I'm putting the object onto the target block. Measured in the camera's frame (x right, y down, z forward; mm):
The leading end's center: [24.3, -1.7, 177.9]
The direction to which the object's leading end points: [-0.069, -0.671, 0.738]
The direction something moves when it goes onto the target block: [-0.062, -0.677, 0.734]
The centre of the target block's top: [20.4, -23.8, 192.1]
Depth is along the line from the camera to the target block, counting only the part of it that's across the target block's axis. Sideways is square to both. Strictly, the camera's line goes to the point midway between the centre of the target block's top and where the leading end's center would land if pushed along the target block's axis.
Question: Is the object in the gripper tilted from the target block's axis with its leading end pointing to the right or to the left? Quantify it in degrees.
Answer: left, 1°

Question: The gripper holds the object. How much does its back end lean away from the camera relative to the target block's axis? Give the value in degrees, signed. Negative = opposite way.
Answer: 0

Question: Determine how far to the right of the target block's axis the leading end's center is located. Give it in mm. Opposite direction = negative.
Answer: 0

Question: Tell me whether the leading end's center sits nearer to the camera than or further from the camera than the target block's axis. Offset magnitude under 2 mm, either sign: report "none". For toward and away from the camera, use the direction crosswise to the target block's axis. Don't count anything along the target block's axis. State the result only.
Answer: further
